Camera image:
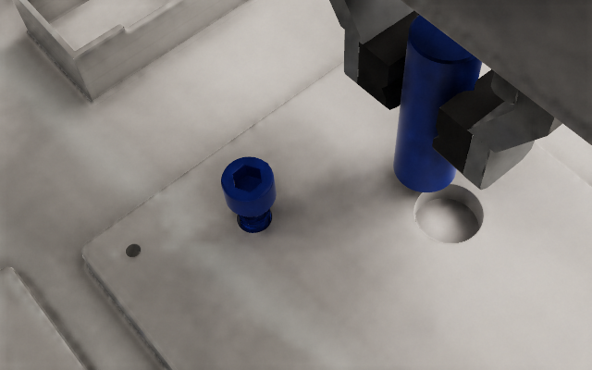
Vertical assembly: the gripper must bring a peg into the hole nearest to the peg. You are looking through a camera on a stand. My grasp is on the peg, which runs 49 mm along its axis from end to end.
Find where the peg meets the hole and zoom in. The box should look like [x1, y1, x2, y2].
[220, 0, 570, 350]
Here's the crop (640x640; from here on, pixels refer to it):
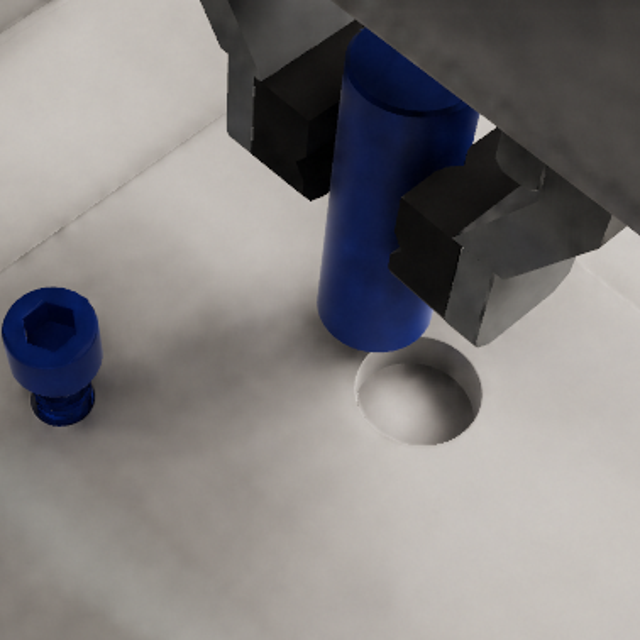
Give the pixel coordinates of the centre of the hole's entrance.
[418, 389]
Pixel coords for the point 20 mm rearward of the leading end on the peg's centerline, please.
[389, 218]
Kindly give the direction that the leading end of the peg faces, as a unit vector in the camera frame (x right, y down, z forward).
[0.04, 0.54, 0.84]
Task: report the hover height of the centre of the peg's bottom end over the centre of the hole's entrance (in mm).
5
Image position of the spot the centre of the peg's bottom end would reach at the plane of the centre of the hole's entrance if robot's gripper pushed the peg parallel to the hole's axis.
[371, 323]
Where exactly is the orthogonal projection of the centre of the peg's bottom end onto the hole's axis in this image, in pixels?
[421, 372]
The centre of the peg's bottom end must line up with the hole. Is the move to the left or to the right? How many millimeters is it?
8 mm right
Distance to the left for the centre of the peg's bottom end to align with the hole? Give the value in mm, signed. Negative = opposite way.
-8
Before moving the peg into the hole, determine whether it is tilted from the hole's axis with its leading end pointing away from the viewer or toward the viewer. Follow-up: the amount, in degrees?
2° toward
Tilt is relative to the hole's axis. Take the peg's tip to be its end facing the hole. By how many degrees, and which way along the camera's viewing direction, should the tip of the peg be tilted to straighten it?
2° away from the camera
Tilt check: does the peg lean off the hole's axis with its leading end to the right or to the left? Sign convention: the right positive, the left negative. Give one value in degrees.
-1
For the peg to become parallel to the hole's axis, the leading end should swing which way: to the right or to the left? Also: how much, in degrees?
1° right
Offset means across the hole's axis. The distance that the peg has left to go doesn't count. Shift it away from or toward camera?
Toward
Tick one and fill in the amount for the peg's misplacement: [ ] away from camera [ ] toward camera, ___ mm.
Away from camera, 9 mm
